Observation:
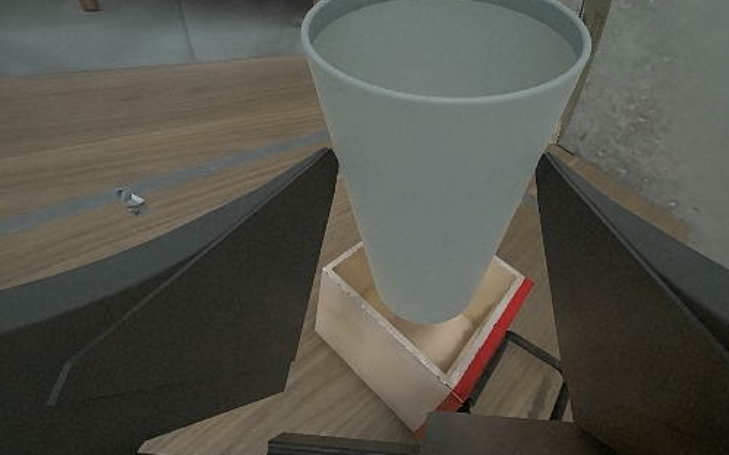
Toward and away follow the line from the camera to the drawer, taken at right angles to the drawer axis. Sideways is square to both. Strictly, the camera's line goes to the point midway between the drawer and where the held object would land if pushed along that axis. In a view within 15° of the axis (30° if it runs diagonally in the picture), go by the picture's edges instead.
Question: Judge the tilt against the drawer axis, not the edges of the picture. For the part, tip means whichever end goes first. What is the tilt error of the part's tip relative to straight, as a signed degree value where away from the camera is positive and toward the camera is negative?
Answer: +13°
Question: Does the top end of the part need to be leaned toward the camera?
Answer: No
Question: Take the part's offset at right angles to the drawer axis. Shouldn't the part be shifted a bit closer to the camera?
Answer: No
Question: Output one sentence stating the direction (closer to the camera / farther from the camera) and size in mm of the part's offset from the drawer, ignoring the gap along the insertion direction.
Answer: The part is 11.3 mm closer to the camera.
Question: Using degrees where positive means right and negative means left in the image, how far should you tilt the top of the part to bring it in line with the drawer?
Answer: 10°
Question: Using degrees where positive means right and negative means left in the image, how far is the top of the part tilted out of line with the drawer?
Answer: -10°
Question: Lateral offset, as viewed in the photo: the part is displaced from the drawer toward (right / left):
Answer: Left
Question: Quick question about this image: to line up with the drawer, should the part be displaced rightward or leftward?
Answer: It should be displaced rightward.
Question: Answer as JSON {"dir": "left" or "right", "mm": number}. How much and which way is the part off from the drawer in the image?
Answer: {"dir": "left", "mm": 3.0}
